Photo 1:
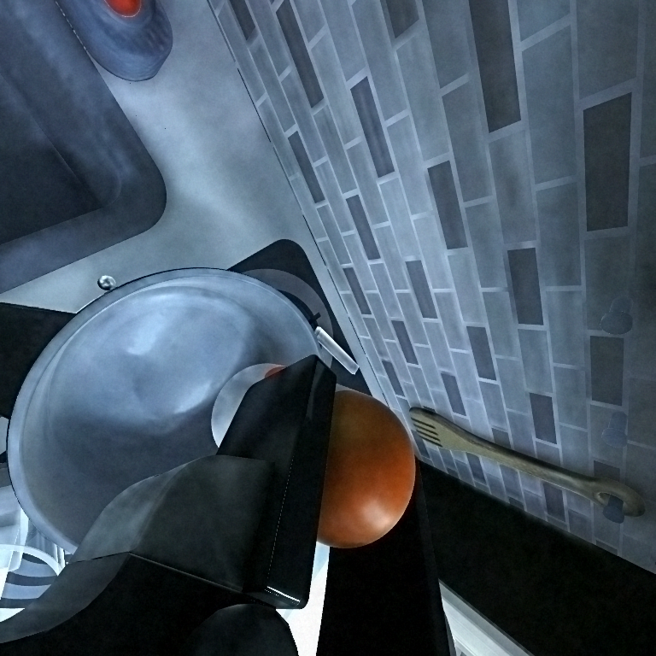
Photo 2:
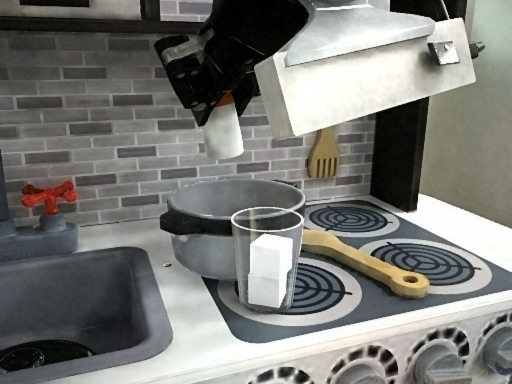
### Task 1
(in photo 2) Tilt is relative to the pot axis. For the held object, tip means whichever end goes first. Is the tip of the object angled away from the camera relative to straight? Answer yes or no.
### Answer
yes
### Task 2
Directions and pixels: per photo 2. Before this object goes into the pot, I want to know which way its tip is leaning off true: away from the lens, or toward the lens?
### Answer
Away from the lens
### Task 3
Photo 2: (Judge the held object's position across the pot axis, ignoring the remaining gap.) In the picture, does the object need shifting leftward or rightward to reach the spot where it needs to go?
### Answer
It needs shifting rightward.
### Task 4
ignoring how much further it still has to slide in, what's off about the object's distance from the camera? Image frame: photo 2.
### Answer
it's too far
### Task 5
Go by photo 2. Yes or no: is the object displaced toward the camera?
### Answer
No
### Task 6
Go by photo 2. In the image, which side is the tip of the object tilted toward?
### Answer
Right
